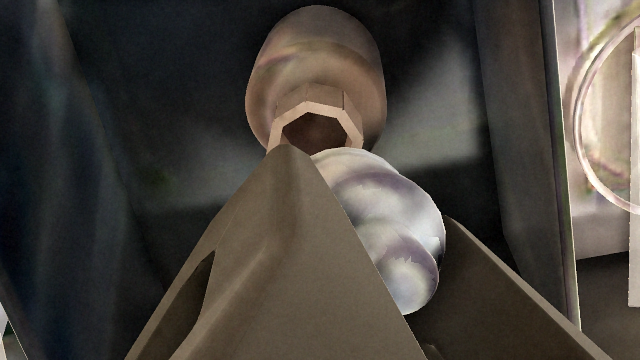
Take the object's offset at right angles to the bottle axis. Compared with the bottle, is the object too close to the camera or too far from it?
Too far
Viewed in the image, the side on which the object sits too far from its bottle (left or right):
Right
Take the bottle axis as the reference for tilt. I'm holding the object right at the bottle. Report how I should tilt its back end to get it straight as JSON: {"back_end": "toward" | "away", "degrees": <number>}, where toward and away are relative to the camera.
{"back_end": "away", "degrees": 14}
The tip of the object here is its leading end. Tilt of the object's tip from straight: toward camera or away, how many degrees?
Away, 14°
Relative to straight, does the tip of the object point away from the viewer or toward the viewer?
away
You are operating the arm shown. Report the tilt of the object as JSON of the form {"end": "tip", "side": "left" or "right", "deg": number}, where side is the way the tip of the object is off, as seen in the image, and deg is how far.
{"end": "tip", "side": "left", "deg": 14}
